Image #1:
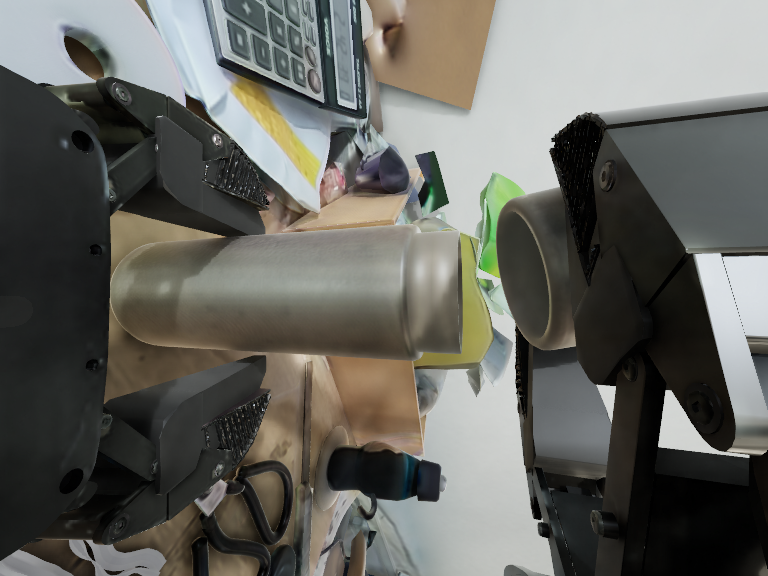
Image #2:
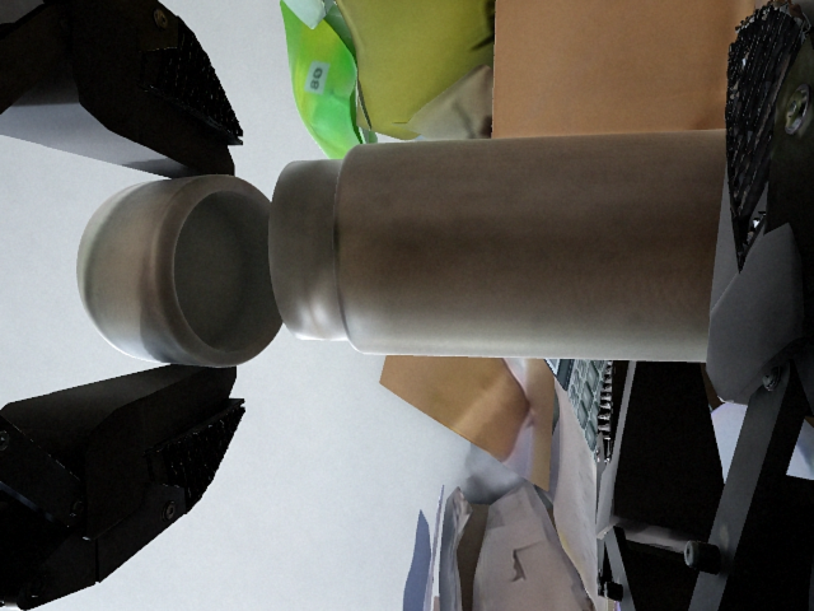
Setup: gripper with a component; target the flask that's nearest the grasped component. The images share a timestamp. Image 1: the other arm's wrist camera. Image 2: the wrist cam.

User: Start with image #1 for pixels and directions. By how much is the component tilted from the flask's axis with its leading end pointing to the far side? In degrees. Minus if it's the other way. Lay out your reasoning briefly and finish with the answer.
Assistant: Leading end at (518,275)
10 mm back along its center line: (544,270)
If it were straight, that would be at (546,274)
The difference has a component of 0.9 px to the far side
At about 0.58 px/mm, that's 0.9 / 0.58 = 1.6 mm
Its back end leans asin(1.6 / 10) = 9° that way, so its leading end points to the near side
Answer: -9
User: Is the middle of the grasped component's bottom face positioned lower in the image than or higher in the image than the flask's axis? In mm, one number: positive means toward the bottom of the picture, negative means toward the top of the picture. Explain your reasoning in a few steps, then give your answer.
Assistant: Leading end at (518,275), flask at (460,293)
Gap along the axis ≈ 23.3 mm
Pushed straight on, it lands at (460,276)
Its miss has a component of 16.3 px toward the top of the picture
Scale that way ≈ 2.3 px/mm
Offset = 16.3 / 2.3 = 7.1 mm
Answer: -7.1
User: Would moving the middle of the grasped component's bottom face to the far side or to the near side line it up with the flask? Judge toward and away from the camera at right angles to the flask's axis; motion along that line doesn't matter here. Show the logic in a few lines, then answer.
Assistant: Image #1: leading end at (518,275), flask at (460,293)
Image #2: leading end at (239,271), flask at (303,251)
Let g be the gap along the axis, d the offset away from image #1's camera, and s the offset downward in image #1
s ≈ -7.1 mm
In image #1 it looks 23.2 mm out along the axis: 1.0 g + 0.04 d = 23.2
In image #2 it looks 6.1 mm across the axis (down is positive): -0.74 d - 0.67 s = 6.1
Solving: g = 23.3 mm, d = -1.8 mm
Answer: far side
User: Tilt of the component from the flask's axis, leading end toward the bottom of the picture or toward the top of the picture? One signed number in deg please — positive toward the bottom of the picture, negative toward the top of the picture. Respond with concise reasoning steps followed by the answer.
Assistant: Leading end at (518,275)
10 mm back along its center line: (544,270)
If it were straight, that would be at (546,274)
The difference has a component of 4.5 px toward the top of the picture
At about 2.49 px/mm, that's 4.5 / 2.49 = 1.8 mm
Its back end leans asin(1.8 / 10) = 10° that way, so its leading end points toward the bottom of the picture
Answer: 10
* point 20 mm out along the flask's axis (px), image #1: (510,292)
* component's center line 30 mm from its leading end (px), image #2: (171,271)
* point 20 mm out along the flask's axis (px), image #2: (242,252)
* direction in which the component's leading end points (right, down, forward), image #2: [0.92, 0.03, -0.38]
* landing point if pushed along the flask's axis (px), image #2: (308,271)
